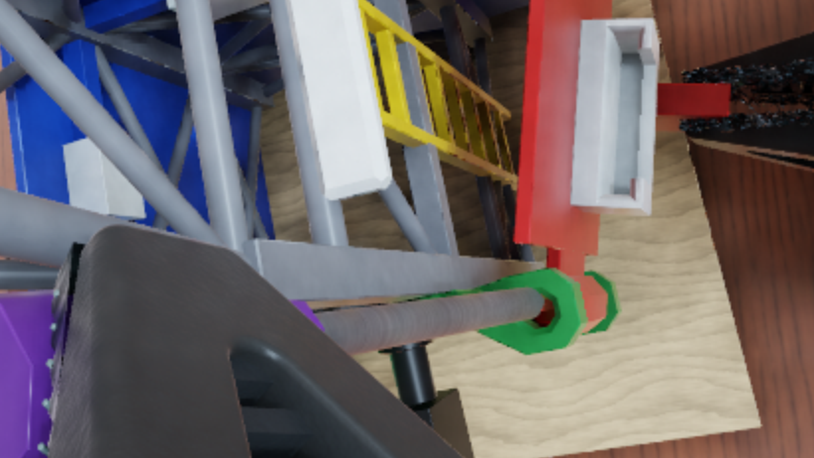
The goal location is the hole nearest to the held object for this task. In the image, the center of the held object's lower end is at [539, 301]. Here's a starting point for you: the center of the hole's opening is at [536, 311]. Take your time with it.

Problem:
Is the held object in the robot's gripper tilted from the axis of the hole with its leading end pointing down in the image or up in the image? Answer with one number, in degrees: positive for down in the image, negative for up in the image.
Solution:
-2.2
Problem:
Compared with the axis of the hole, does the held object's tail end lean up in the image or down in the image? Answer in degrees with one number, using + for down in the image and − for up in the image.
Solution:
2.2
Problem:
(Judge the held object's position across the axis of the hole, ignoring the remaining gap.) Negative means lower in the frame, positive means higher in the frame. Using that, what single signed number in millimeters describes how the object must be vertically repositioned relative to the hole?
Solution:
-2.1 mm
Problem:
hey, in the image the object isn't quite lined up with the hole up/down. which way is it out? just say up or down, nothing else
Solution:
up
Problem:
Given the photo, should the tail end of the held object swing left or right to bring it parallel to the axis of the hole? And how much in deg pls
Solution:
Right, 10.3°
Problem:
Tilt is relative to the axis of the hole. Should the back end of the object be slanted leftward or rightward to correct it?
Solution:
It should be slanted rightward.
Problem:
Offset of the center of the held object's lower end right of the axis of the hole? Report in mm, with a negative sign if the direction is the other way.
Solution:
1.3
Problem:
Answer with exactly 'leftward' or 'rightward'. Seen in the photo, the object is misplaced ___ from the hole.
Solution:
rightward
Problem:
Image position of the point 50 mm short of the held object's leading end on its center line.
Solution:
[414, 321]
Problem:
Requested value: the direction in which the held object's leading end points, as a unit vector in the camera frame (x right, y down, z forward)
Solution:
[0.52, 0.05, 0.85]
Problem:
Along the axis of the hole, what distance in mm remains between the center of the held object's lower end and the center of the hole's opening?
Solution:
Can't tell exactly from nearly end-on: probably 0 to 16 mm. A side view would help.
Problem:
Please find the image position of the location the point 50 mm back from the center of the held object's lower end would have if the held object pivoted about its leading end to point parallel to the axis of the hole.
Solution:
[471, 309]
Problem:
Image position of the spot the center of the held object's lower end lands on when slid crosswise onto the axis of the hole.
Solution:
[532, 312]
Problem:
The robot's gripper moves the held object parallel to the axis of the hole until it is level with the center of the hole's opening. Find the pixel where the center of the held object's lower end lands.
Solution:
[542, 300]
